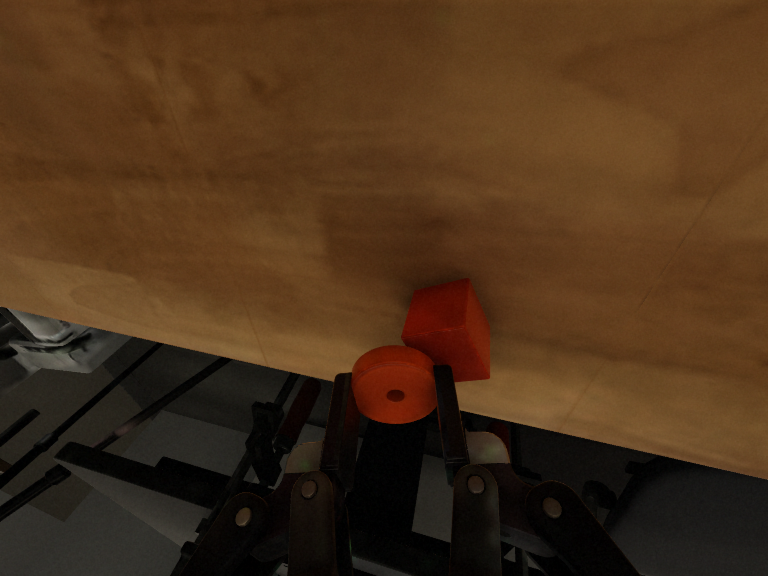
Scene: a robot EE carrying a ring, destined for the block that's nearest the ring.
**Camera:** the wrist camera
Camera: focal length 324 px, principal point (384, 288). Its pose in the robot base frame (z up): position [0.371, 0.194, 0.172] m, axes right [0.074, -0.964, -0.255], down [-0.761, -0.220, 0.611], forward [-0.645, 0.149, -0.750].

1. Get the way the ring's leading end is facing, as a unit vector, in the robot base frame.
[-0.15, 0.21, -0.97]
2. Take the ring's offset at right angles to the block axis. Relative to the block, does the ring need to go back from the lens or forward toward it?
Forward toward the lens, 8.8 mm.
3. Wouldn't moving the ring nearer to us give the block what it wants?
Yes
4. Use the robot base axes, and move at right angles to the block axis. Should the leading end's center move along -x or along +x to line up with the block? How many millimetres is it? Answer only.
9.1 mm +x
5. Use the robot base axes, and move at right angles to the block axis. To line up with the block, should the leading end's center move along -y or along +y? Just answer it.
-y
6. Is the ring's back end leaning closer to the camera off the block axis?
Yes
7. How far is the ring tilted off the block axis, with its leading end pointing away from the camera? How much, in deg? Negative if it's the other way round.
+8
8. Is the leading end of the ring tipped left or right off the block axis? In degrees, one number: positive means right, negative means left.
-12
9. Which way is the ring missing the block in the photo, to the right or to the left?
It's missing it to the left.
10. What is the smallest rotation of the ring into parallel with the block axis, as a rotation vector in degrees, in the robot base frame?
[-12, -9, 0]
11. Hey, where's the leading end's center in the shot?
(394, 376)
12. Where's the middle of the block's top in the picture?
(445, 359)
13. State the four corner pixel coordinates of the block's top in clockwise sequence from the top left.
(399, 337), (464, 326), (491, 380), (429, 386)
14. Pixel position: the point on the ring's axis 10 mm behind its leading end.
(394, 395)
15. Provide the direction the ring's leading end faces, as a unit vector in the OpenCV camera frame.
[0.03, -0.52, 0.85]
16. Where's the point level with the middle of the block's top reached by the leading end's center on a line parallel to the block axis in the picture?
(399, 361)
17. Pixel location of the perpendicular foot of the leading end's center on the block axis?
(442, 376)
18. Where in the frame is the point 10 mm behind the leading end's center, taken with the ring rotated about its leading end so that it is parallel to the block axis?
(388, 397)
